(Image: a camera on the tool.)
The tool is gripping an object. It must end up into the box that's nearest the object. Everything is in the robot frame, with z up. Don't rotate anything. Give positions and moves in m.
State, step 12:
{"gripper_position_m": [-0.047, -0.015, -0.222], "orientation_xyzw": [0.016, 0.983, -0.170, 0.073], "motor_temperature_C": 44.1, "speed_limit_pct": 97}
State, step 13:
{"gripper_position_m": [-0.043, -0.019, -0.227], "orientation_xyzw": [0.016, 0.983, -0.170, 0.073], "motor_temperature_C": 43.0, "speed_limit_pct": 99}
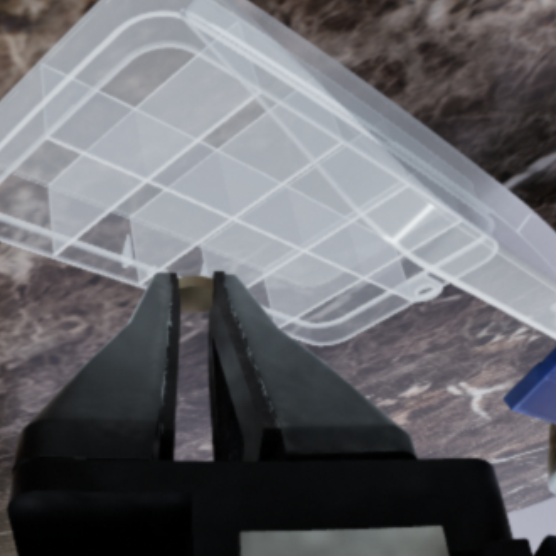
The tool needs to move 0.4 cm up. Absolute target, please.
[-0.043, -0.019, -0.223]

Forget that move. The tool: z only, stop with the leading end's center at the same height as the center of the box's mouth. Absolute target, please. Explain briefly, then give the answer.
Now at [-0.043, -0.019, -0.227]
Move by [0.000, 0.000, -0.005]
x: -0.043 + 0.000 = -0.043
y: -0.019 + 0.000 = -0.019
z: -0.227 - 0.005 = -0.232
=> [-0.043, -0.019, -0.232]

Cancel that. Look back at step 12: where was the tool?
[-0.047, -0.015, -0.222]
